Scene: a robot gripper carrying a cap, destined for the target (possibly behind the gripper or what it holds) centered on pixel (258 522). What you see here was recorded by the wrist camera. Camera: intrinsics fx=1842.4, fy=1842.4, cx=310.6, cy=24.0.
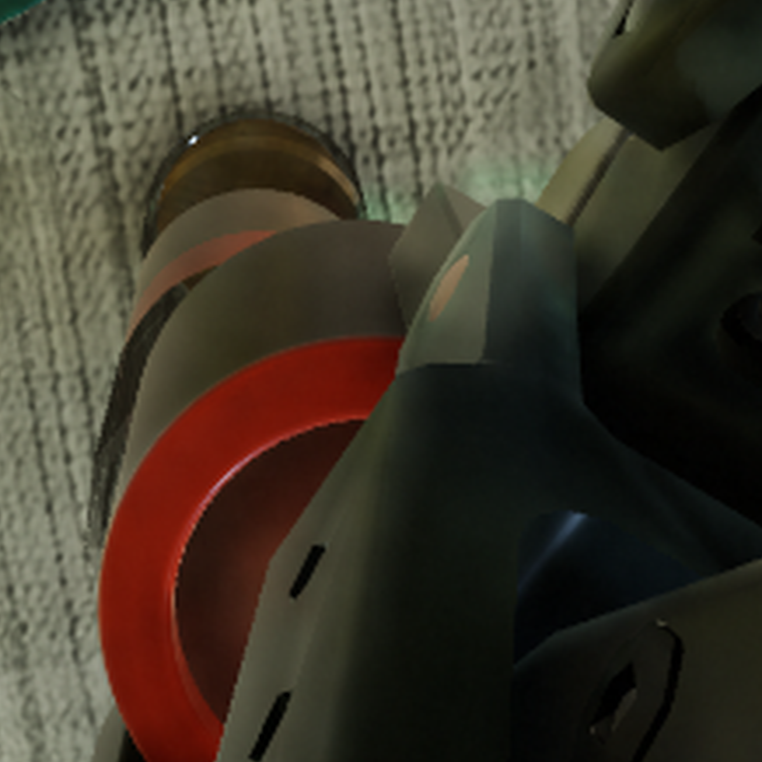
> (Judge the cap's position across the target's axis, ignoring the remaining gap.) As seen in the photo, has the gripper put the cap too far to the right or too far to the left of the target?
It has put it too far to the right.

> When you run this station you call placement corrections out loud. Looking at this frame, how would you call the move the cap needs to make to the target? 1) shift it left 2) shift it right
1

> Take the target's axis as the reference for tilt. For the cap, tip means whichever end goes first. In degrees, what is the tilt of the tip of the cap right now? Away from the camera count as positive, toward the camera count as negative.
+3.7°

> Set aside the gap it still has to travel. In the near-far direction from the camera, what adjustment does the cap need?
Move it farther from the camera.

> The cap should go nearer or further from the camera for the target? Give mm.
Further, 12.3 mm.
